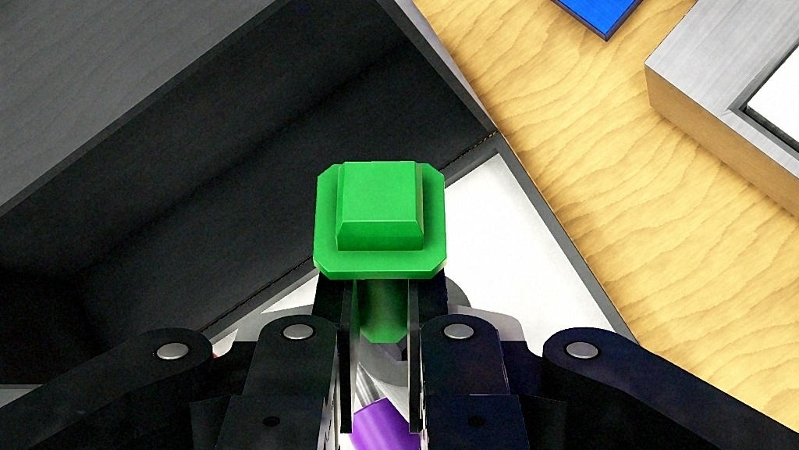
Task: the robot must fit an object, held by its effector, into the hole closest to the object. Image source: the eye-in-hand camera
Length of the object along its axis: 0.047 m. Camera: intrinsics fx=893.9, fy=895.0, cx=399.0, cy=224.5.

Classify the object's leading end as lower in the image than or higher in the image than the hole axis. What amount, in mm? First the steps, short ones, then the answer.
Leading end at [384, 315], hole at [410, 326]
Gap along the axis ≈ 13.3 mm
Pushed straight in, it lands at [397, 335]
Its miss has a component of 8.9 px toward the bottom of the picture
Scale that way ≈ 4.15 px/mm
Offset = 8.9 / 4.15 = 2.1 mm
So: lower, 2.1 mm
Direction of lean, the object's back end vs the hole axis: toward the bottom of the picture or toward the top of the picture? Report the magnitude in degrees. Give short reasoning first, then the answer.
Leading end at [384, 315]
30 mm back along its center line: [381, 241]
If it were straight, that would be at [348, 260]
The difference has a component of 18.0 px toward the top of the picture
At about 4.88 px/mm, that's 18.0 / 4.88 = 3.7 mm
Its back end leans asin(3.7 / 30) = 7° that way, so its leading end points toward the bottom of the picture
So: up, 7°
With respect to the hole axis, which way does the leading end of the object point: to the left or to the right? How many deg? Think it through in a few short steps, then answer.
Leading end at [384, 315]
30 mm back along its center line: [381, 241]
If it were straight, that would be at [348, 260]
The difference has a component of 31.6 px to the right
At about 5.22 px/mm, that's 31.6 / 5.22 = 6.1 mm
Its back end leans asin(6.1 / 30) = 12° that way, so its leading end points to the left
So: left, 12°
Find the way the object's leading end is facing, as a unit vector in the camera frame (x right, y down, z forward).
[0.01, 0.55, 0.84]
